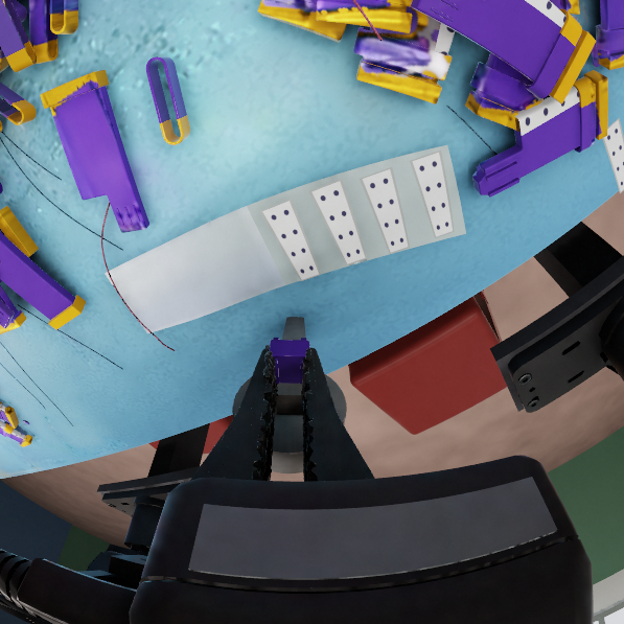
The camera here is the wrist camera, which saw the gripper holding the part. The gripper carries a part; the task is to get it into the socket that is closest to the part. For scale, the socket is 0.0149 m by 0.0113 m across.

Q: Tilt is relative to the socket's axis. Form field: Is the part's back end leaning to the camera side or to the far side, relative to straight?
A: The back end leans 16° to the camera side.

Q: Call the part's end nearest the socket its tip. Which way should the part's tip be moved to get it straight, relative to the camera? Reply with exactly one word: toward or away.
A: toward

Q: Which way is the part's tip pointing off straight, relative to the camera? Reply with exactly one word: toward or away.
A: away
